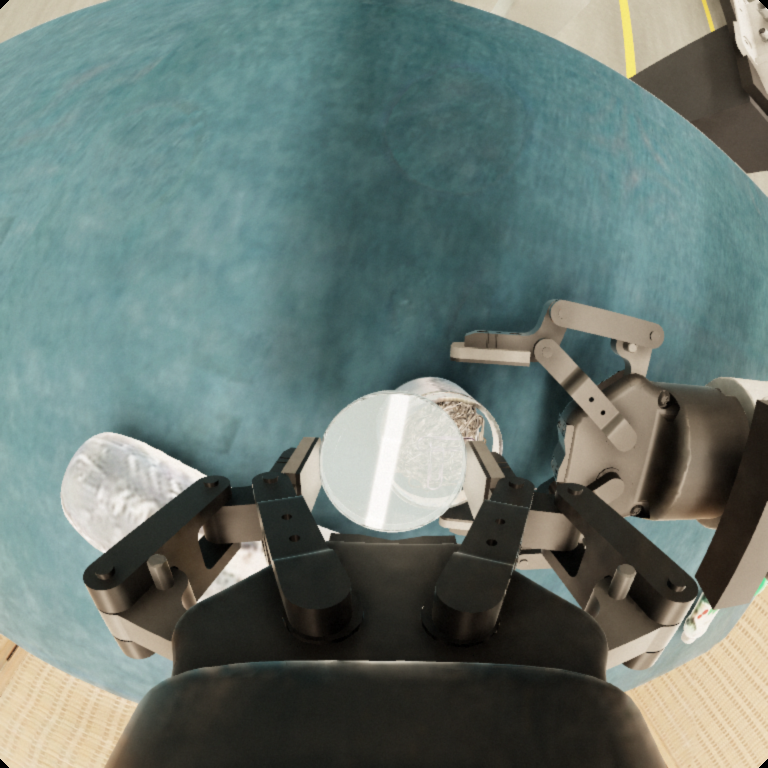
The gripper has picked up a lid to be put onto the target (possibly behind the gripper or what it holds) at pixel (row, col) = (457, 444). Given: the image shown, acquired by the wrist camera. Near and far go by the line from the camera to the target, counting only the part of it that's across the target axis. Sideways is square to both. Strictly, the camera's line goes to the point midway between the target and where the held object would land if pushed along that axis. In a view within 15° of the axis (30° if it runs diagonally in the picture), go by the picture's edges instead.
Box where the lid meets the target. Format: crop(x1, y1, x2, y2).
crop(170, 210, 520, 560)
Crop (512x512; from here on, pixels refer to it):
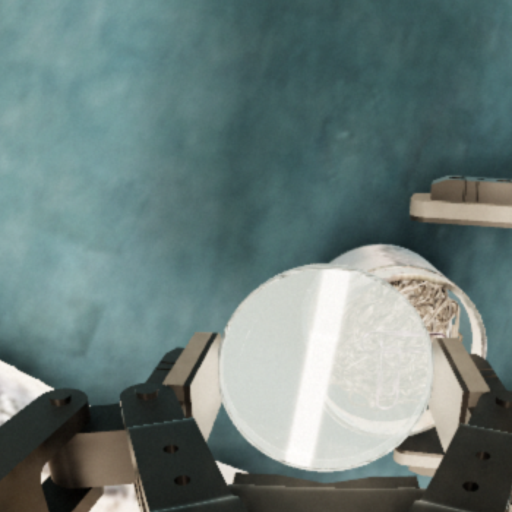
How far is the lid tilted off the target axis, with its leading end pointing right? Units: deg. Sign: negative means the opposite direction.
+4
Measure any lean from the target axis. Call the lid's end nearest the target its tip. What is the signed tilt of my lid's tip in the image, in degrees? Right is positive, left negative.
4°
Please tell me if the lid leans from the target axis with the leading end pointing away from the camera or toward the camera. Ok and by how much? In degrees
Away, 10°
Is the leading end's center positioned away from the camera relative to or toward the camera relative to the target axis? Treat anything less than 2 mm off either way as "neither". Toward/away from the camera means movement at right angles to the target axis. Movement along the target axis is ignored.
Toward
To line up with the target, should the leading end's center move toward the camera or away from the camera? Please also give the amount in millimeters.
Away, 12.3 mm
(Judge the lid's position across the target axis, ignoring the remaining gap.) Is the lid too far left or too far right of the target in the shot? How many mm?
Left, 21.7 mm
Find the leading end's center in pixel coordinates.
(325, 367)
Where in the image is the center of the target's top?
(402, 362)
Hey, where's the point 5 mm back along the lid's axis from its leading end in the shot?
(325, 373)
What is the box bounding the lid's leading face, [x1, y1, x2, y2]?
[221, 263, 429, 460]
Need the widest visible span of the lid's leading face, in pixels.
208 px
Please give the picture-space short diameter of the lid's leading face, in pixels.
196 px
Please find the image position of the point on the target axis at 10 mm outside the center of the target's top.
(410, 376)
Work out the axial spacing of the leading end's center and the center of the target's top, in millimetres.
6.6 mm
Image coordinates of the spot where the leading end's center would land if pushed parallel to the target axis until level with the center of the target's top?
(323, 358)
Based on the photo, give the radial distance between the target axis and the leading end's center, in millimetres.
24.9 mm
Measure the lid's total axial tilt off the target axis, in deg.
11°
